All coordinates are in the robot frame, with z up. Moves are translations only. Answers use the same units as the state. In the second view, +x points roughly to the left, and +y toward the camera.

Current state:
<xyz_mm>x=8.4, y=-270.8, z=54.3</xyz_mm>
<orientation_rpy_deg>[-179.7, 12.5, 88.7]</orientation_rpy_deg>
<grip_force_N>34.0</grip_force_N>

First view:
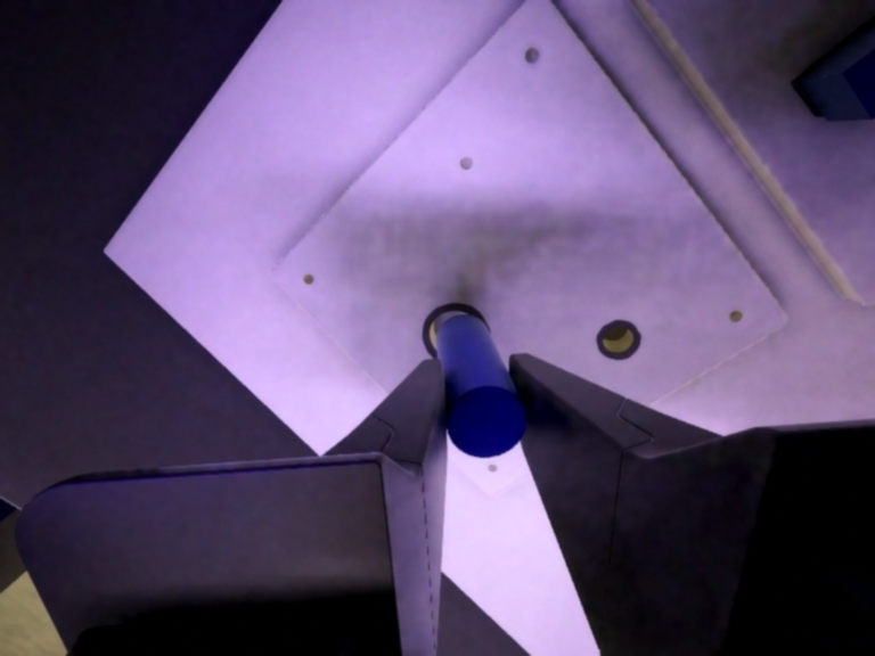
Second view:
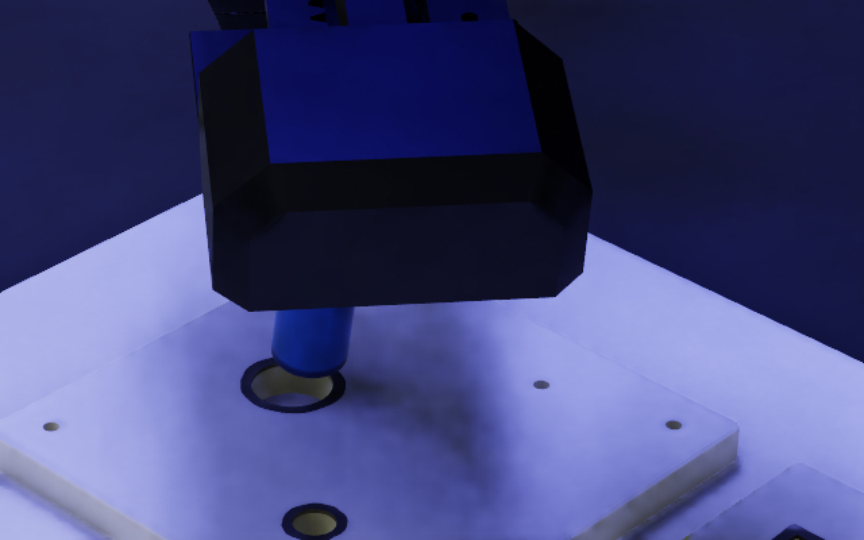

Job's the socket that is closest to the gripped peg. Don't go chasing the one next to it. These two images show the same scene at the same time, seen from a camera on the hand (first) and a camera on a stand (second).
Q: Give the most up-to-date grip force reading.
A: 34.0 N

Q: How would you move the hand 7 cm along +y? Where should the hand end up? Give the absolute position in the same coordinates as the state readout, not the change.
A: x=8.4, y=-200.8, z=54.3
